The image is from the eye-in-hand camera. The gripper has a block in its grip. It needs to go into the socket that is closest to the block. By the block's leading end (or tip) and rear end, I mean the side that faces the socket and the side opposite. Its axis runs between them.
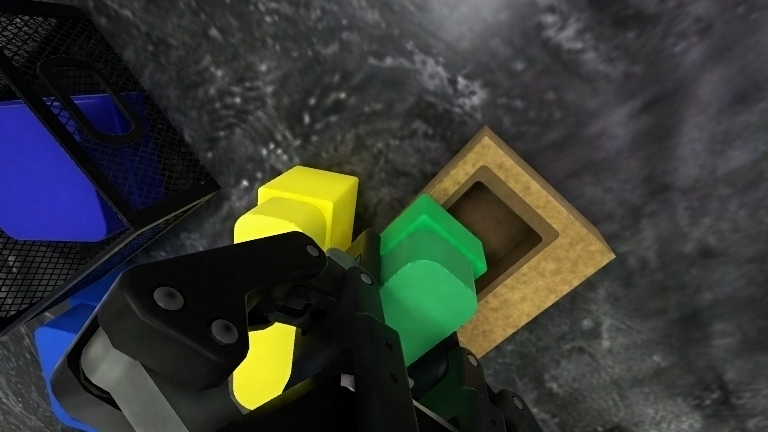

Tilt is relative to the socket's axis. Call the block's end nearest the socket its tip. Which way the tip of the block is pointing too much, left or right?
It points too much to the left.

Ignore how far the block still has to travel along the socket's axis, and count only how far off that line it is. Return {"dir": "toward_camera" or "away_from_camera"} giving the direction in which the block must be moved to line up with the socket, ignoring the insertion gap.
{"dir": "toward_camera"}

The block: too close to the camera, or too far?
Too far

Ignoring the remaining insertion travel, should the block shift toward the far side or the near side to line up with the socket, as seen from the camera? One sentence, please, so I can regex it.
It should shift toward the near side.

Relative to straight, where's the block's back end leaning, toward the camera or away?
It's leaning away from the camera.

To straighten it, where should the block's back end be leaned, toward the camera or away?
It should be leaned toward the camera.

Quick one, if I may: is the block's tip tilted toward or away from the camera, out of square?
Toward

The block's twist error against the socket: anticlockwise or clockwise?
The twist error is clockwise.

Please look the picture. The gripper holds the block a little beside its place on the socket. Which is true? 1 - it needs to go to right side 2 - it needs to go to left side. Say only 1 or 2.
1

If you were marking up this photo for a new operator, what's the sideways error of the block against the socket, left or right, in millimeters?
Left, 19.9 mm
